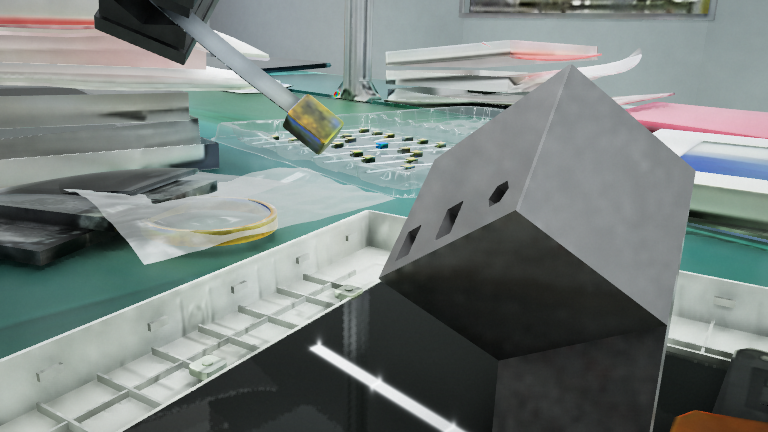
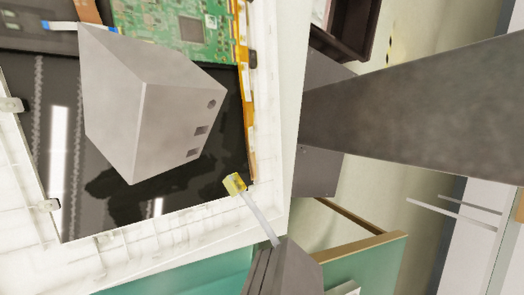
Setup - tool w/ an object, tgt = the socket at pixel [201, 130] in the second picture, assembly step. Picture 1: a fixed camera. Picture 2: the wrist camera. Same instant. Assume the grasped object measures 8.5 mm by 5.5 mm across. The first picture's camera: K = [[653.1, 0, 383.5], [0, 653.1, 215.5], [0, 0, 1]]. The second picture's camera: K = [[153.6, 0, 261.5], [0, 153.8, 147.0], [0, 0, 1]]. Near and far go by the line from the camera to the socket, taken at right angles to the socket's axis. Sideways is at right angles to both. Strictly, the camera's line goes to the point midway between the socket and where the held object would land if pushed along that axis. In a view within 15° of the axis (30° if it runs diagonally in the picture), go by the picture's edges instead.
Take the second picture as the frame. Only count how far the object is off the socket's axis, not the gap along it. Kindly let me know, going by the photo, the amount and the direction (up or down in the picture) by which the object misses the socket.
Down, 8 mm
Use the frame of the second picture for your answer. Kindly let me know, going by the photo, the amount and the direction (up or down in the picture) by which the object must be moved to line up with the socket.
Up, 8 mm
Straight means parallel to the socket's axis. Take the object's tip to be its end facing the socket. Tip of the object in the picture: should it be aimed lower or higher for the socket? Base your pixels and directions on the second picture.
lower
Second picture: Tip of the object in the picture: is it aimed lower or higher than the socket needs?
higher
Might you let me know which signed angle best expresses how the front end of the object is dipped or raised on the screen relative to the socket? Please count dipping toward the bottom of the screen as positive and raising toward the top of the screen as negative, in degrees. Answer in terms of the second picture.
-13.7°
